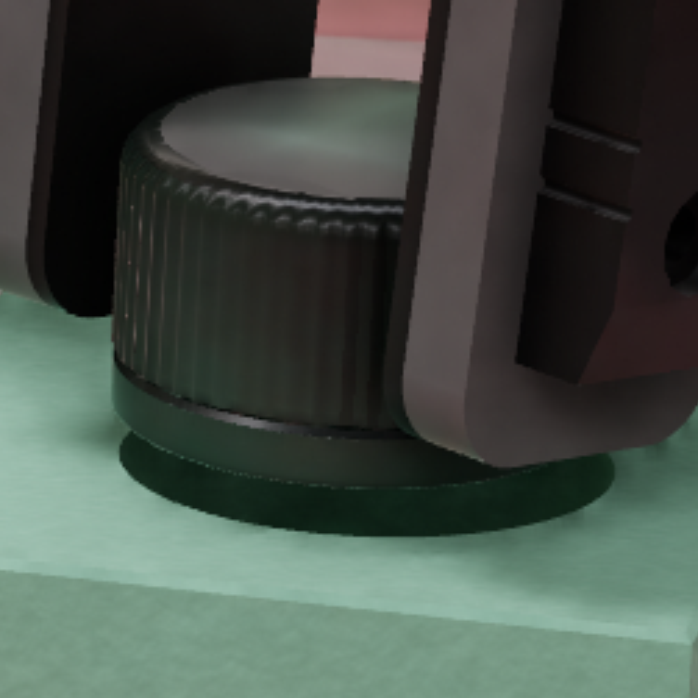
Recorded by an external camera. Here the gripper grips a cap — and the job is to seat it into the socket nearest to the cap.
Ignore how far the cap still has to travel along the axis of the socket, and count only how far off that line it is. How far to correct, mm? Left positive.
-1 mm

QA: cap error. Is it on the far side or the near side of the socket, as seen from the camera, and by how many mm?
Near side, 1 mm

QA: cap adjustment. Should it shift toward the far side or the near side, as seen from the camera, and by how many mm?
Far side, 1 mm
